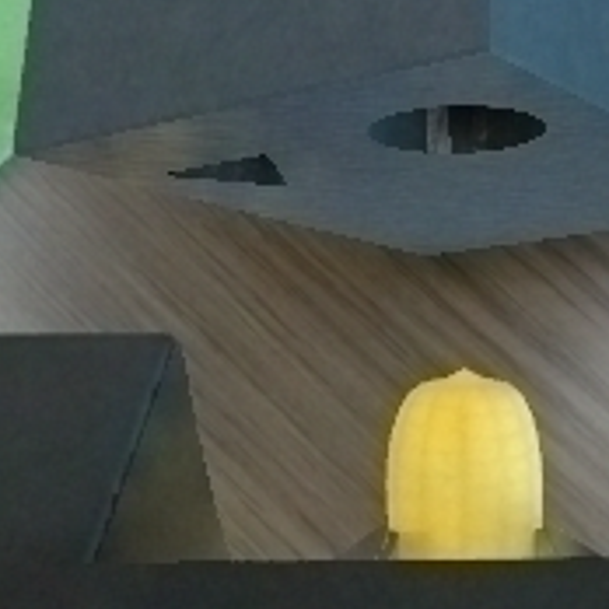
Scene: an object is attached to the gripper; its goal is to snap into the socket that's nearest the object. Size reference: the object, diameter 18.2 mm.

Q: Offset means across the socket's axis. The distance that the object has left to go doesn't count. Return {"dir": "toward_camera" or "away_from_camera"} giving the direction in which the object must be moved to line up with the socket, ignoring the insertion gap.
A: {"dir": "toward_camera"}
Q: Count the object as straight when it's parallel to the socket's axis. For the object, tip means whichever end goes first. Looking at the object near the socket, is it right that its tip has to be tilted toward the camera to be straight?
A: No
